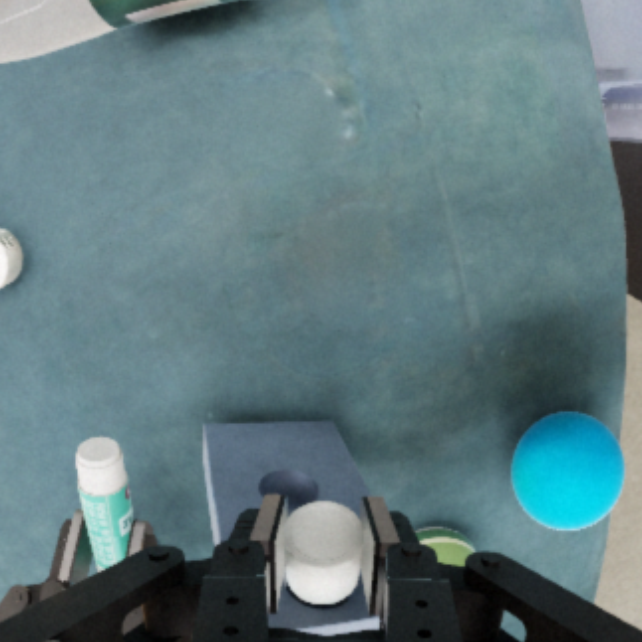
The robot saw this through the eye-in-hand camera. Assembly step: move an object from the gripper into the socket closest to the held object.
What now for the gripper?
Tilt the object's tail end 6° right and 12° to the far side, pivoting on its leading end. Move the object 1 mm to the near side. Then slide it straight in.
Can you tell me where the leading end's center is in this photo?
(322, 572)
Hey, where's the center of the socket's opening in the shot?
(320, 579)
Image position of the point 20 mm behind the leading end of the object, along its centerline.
(323, 541)
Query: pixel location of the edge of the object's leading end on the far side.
(328, 542)
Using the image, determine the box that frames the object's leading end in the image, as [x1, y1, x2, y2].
[286, 542, 358, 604]
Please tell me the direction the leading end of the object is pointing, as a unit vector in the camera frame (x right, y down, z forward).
[0.01, 0.72, 0.69]
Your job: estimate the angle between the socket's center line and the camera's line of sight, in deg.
40°
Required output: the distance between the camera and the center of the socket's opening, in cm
17.1 cm
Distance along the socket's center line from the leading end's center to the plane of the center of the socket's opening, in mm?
3 mm
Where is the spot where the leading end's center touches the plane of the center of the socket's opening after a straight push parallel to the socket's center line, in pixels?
(321, 578)
